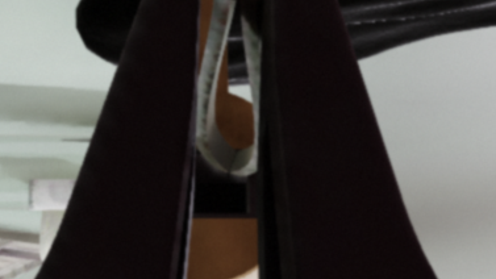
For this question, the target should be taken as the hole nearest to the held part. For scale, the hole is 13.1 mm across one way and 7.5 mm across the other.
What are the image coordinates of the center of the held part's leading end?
(232, 162)

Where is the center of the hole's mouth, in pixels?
(195, 183)

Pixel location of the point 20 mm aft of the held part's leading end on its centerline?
(236, 77)

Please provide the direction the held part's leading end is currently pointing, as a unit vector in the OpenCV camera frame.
[-0.02, 0.48, 0.88]

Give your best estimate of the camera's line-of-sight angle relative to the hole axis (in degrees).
17

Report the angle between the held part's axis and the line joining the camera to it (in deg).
25

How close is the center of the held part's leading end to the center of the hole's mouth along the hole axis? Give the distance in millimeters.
7.5 mm

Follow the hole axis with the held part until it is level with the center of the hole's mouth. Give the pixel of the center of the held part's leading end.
(231, 181)

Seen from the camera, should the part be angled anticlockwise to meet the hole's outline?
Yes

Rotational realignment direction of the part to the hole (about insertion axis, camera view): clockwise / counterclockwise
counterclockwise

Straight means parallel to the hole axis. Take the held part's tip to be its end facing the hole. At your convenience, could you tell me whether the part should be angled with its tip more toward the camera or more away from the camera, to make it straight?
Away

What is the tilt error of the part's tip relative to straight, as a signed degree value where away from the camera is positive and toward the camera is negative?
-7°
